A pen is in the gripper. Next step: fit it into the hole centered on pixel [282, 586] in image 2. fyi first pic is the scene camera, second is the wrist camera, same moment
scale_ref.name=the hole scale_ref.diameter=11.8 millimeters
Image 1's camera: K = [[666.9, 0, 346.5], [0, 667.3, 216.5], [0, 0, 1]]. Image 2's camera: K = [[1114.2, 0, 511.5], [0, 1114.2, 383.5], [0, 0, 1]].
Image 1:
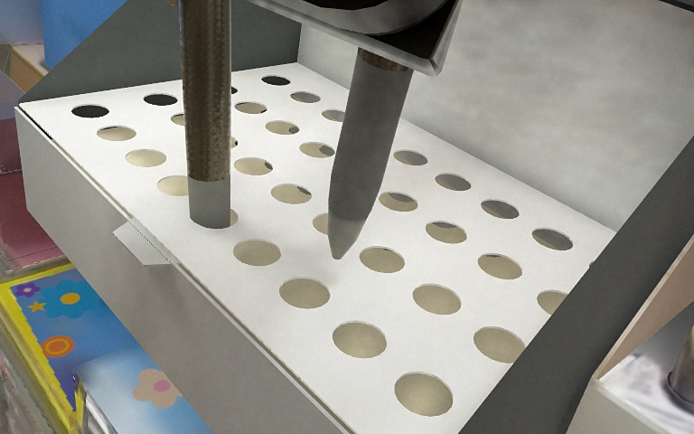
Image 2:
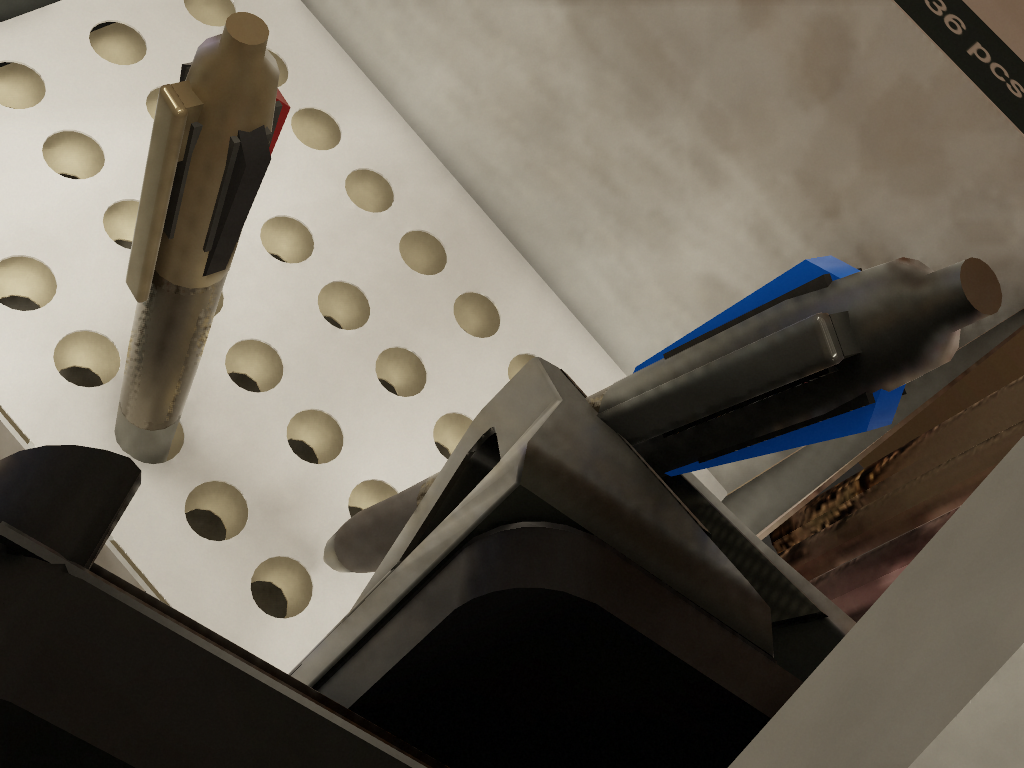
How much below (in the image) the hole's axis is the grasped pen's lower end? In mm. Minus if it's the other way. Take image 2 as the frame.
-3.8
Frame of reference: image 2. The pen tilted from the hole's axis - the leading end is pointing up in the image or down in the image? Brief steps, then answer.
Leading end at [329, 558]
50 mm back along its center line: [450, 507]
If it were straight, that would be at [433, 464]
The difference has a component of 38.7 px down in the image
At about 6.35 px/mm, that's 38.7 / 6.35 = 6.1 mm
Its rear end leans asin(6.1 / 50) = 7° that way, so its leading end points up in the image
Answer: up
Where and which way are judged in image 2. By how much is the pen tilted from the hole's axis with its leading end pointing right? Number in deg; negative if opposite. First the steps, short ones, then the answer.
Leading end at [329, 558]
50 mm back along its center line: [450, 507]
If it were straight, that would be at [433, 464]
The difference has a component of 20.1 px right
At about 6.36 px/mm, that's 20.1 / 6.36 = 3.2 mm
Its rear end leans asin(3.2 / 50) = 4° that way, so its leading end points left
Answer: -4
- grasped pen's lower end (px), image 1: [337, 256]
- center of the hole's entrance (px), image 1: [304, 292]
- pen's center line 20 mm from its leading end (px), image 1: [354, 186]
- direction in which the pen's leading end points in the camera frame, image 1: [-0.19, 0.77, 0.61]
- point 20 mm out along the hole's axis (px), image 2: [314, 556]
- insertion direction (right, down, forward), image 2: [-0.44, 0.40, 0.80]
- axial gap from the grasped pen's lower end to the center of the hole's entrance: 8.8 mm
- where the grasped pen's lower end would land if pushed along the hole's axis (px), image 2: [315, 571]
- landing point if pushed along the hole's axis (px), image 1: [332, 286]
